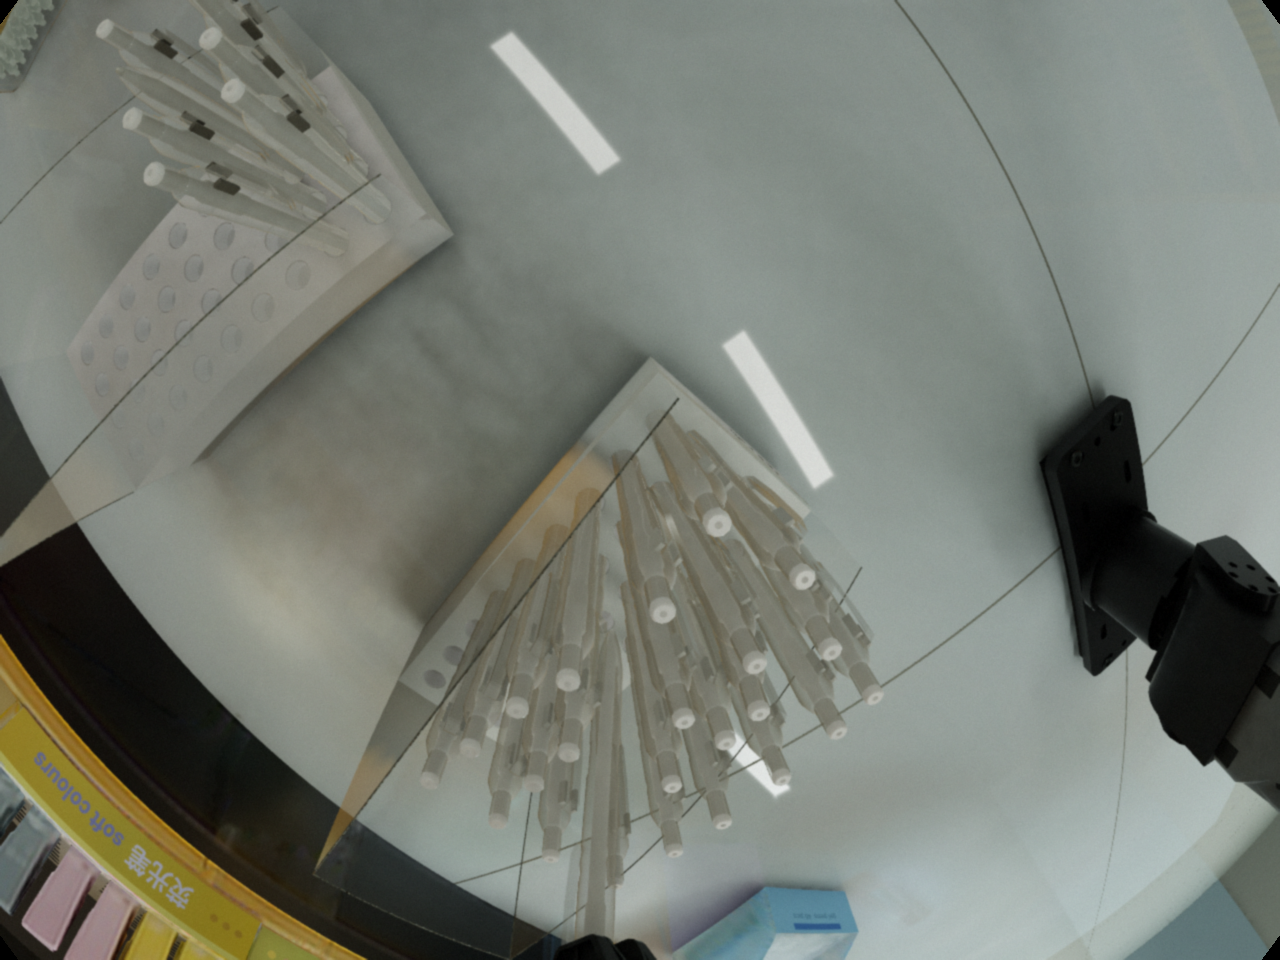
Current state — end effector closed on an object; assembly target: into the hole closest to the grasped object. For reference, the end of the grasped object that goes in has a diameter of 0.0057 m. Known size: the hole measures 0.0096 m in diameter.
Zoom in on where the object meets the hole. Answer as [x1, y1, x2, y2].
[550, 580, 680, 710]
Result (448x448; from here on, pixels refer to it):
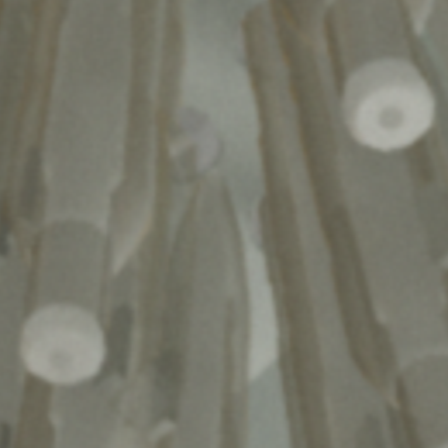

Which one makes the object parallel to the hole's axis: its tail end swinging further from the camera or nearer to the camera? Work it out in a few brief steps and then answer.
If it were straight, the object would be seen about 35° from end-on
It's seen about 44° from end-on
Its tail end leans 44 - 35 = 9° further from the camera, so its leading end points nearer to the camera
Answer: nearer

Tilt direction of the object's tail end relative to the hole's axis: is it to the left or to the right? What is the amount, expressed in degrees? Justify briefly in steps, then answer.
Leading end at (213, 170)
30 mm back along its center line: (198, 389)
If it were straight, that would be at (214, 353)
The difference has a component of 14.8 px to the left
At about 10.91 px/mm, that's 14.8 / 10.91 = 1.4 mm
Its tail end leans asin(1.4 / 30) = 3° that way, so its leading end points to the right
Answer: 3 degrees left

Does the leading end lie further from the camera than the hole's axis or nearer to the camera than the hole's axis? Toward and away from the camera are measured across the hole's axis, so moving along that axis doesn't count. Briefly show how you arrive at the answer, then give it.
Leading end at (213, 170), hole at (175, 145)
Gap along the axis ≈ 11.0 mm
Pushed straight in, it lands at (213, 113)
Its miss has a component of 32.9 px nearer to the camera
Scale that way ≈ 7.5 px/mm
Offset = 32.9 / 7.5 = 4.4 mm
Answer: nearer
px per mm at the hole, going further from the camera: 7.4
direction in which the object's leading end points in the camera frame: [0.01, -0.47, 0.88]
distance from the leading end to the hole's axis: 6.0 mm
